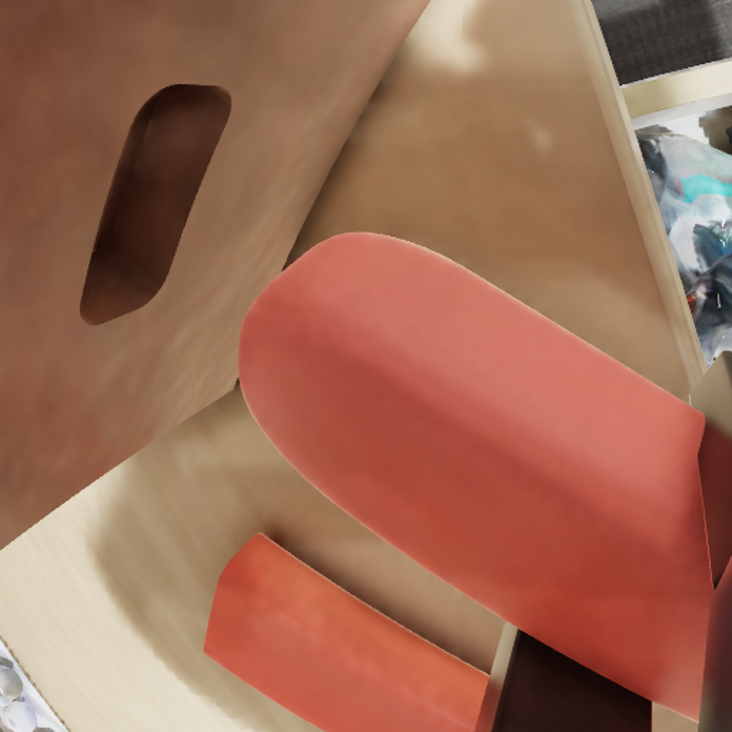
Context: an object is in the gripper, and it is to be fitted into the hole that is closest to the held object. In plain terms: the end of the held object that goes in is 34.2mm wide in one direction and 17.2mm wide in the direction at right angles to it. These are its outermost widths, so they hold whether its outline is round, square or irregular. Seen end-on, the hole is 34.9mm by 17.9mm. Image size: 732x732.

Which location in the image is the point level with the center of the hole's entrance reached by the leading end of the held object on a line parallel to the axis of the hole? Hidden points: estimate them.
x=147, y=201
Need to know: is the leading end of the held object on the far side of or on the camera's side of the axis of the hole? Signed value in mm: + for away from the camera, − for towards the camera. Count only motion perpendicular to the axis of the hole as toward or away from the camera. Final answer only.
-2
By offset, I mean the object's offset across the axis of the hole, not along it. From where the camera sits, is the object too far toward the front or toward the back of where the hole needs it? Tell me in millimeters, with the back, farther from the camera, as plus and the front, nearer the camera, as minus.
-2 mm
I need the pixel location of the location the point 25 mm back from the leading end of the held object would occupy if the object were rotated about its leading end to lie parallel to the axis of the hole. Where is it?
x=446, y=439
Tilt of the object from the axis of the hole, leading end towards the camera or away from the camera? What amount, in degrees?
0°
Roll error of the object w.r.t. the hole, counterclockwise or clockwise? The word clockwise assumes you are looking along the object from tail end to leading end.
counterclockwise
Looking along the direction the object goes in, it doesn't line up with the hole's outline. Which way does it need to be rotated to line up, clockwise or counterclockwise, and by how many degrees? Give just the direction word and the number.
clockwise 23
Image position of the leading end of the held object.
x=274, y=310
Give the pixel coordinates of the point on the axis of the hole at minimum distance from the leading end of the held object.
x=275, y=316
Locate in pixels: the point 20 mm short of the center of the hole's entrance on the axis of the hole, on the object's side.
x=252, y=297
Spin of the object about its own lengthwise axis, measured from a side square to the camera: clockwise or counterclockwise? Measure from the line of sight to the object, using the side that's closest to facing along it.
clockwise
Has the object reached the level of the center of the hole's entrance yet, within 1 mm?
no
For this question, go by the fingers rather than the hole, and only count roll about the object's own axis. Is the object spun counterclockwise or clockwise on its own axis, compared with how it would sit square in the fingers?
counterclockwise
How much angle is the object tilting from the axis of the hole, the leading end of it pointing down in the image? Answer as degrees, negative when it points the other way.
1
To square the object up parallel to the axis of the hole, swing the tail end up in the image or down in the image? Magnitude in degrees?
1° down
